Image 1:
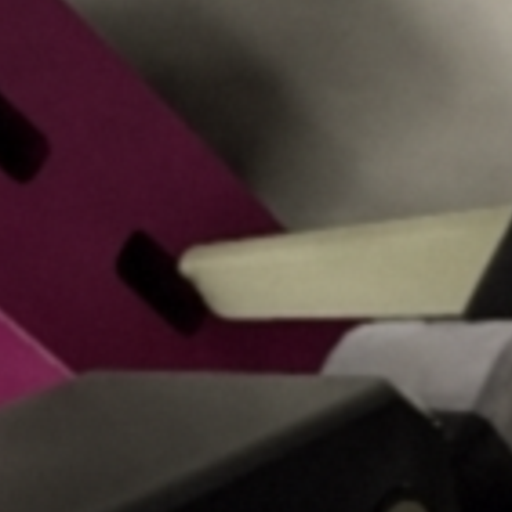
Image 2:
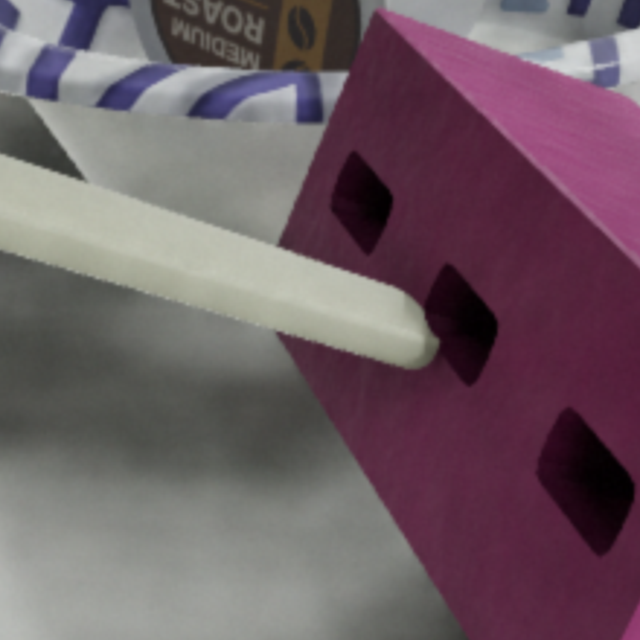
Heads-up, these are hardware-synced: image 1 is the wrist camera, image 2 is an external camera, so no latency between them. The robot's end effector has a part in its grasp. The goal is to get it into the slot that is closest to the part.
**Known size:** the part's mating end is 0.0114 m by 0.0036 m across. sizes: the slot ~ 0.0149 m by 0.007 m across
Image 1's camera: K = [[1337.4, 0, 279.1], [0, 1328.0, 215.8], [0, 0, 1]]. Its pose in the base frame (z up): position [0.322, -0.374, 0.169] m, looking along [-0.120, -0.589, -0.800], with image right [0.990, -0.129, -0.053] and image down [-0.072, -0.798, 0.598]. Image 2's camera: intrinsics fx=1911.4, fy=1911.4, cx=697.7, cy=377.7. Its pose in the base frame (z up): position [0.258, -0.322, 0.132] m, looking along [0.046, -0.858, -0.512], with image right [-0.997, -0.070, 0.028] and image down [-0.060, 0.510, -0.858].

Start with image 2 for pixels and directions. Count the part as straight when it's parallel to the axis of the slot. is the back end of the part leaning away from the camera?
yes
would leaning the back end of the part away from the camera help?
no
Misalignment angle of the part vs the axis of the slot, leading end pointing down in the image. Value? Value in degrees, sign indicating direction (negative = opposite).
3
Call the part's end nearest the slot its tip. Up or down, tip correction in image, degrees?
Up 3°
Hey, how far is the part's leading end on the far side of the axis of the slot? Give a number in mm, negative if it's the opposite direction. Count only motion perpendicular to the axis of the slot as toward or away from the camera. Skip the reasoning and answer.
5.1
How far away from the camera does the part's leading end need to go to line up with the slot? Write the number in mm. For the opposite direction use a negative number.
-5.1
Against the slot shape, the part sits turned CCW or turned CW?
CW
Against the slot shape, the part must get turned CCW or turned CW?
CCW
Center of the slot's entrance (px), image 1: [164, 284]
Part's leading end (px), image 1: [200, 283]
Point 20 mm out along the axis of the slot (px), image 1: [277, 265]
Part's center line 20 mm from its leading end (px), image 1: [316, 275]
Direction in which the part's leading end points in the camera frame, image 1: [-0.69, 0.08, 0.72]
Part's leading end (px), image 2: [425, 335]
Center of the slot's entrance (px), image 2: [458, 323]
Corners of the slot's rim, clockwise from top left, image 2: [445, 256], [503, 324], [472, 394], [416, 321]
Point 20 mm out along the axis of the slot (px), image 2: [256, 270]
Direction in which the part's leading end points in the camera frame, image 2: [0.79, 0.26, 0.55]
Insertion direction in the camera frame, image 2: [0.79, 0.21, 0.58]
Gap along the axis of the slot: 0.3 mm
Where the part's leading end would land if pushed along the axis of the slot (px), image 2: [428, 336]
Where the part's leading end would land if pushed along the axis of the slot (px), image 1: [198, 283]
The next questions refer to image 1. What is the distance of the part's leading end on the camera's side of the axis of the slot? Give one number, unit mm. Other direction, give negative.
-5.4
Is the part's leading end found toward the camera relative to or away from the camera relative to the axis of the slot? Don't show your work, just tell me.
Away
